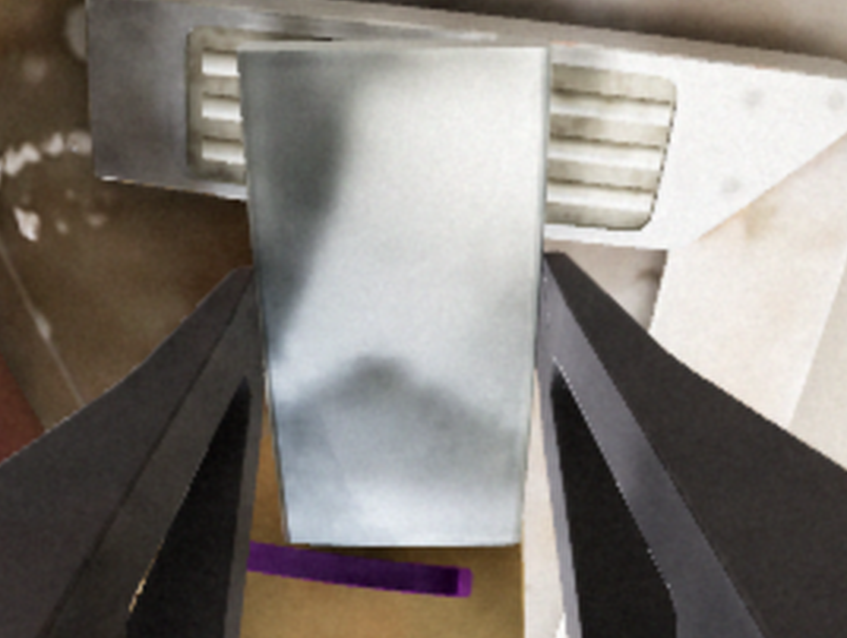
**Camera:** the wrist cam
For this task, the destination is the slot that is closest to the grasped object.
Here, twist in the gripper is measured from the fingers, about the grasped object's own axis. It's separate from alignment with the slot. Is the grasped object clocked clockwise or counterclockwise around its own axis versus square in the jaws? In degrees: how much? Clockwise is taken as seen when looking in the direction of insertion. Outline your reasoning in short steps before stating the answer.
Across its leading end, its midline runs from (284, 531) to (520, 533)
Square in the fingers, that would run from (283, 533) to (520, 531)
So it's rolled about 1° clockwise
Answer: clockwise, 1°

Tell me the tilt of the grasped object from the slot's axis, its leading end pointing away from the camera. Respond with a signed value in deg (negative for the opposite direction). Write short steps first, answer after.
Leading end at (401, 535)
50 mm back along its center line: (397, 267)
If it were straight, that would be at (424, 266)
The difference has a component of 1.6 px toward the camera
At about 3.47 px/mm, that's 1.6 / 3.47 = 0.5 mm
Its tail end leans asin(0.5 / 50) = 1° that way, so its leading end points away from the camera
Answer: +1

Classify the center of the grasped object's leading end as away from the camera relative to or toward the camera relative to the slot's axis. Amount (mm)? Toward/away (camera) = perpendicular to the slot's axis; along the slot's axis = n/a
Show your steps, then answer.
Leading end at (401, 535), slot at (338, 569)
Gap along the axis ≈ 6.0 mm
Pushed straight in, it lands at (399, 559)
Its miss has a component of 13.0 px away from the camera
Scale that way ≈ 4.29 px/mm
Offset = 13.0 / 4.29 = 3.0 mm
Answer: away, 3.0 mm

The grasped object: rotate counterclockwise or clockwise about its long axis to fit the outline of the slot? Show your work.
Across its leading end, its midline runs from (284, 531) to (520, 533)
Matched to the slot, that would run from (285, 525) to (520, 539)
So it's rolled about 5° counterclockwise
Answer: clockwise

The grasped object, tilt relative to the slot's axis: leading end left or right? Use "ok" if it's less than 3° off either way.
right

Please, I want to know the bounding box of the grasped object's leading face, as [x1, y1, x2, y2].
[284, 522, 520, 545]
